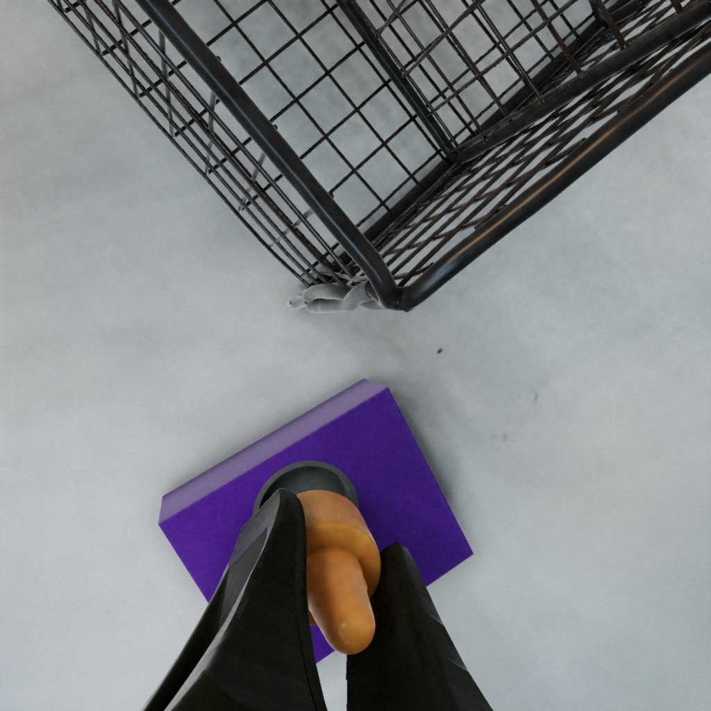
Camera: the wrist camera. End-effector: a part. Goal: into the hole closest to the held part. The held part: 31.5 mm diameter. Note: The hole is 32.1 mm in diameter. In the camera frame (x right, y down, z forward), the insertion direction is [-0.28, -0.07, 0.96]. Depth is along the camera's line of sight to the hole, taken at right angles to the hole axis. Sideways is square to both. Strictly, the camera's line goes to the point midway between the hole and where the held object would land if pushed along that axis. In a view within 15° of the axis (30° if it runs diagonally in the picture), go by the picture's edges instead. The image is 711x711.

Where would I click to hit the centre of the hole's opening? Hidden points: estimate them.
[307, 513]

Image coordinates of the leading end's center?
[313, 539]

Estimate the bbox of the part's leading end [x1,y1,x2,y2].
[259, 489, 364, 589]

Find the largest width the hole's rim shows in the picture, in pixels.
100 px

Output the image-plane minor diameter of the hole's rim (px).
91 px

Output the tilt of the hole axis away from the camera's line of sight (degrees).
22°

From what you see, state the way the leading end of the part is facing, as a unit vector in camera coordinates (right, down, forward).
[-0.27, -0.17, 0.95]

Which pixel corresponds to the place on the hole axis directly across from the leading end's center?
[321, 537]

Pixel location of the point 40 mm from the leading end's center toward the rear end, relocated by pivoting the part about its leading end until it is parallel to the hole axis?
[349, 606]

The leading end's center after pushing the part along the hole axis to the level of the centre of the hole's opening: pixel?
[300, 515]

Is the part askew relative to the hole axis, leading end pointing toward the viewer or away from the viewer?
Toward

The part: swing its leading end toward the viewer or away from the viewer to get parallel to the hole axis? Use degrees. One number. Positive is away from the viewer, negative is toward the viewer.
5

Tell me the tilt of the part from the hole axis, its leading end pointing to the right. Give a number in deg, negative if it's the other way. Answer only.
3

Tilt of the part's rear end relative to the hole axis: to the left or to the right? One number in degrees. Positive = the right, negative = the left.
-3
